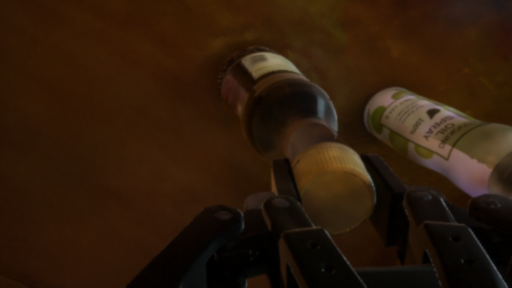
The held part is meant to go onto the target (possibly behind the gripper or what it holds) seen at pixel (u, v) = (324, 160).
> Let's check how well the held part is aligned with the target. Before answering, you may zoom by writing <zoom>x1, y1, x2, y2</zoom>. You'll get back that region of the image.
<zoom>220, 70, 390, 240</zoom>
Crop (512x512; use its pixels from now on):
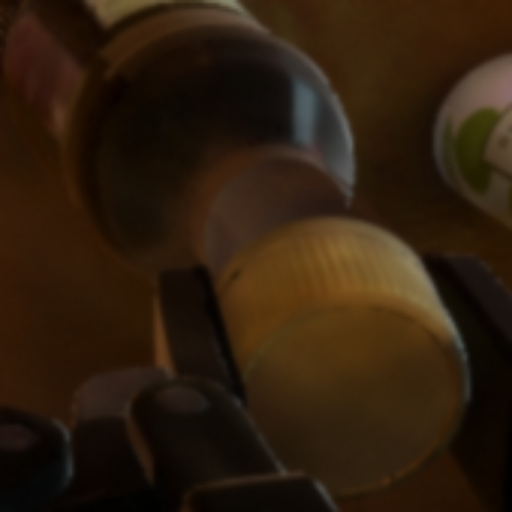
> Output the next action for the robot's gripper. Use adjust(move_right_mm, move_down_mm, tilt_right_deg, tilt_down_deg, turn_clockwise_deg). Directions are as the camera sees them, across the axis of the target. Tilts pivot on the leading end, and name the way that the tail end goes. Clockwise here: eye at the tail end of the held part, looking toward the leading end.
adjust(4.5, -2.2, 9, -7, 0)
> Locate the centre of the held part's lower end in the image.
(317, 323)
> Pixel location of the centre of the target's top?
(314, 271)
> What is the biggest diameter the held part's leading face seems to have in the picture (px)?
236
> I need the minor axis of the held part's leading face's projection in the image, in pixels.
201
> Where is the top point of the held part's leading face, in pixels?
(327, 216)
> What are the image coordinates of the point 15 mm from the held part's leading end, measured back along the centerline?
(338, 383)
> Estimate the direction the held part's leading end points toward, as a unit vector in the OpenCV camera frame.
[-0.02, -0.44, 0.90]
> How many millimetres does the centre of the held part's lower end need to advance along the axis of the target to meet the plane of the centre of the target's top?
14.4 mm
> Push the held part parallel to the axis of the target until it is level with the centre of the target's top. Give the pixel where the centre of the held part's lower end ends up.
(285, 286)
